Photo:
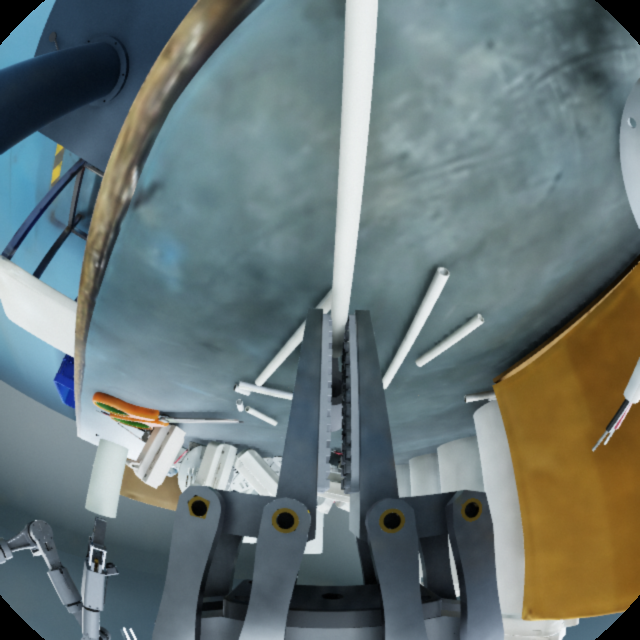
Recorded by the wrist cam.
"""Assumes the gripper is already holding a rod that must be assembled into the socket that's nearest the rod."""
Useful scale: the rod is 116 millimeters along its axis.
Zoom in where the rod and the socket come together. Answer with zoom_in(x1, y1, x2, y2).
zoom_in(260, 280, 400, 420)
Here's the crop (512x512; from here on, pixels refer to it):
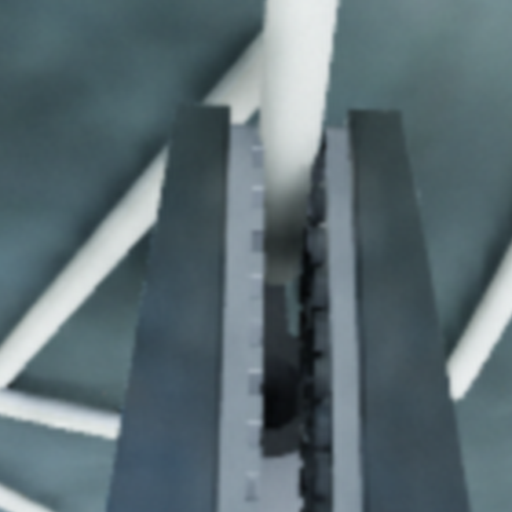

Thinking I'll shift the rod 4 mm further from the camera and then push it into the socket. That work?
No. That move goes the wrong way. Move the rod 4 mm nearer to the camera. Then guide it straight in.
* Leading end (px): (276, 263)
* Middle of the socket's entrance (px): (266, 392)
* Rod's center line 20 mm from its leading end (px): (288, 140)
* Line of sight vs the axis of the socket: 25°
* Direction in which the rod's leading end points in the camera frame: [-0.01, 0.62, 0.78]
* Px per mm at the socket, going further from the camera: 7.5
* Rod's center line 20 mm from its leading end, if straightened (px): (283, 142)
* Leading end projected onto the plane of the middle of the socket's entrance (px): (269, 366)
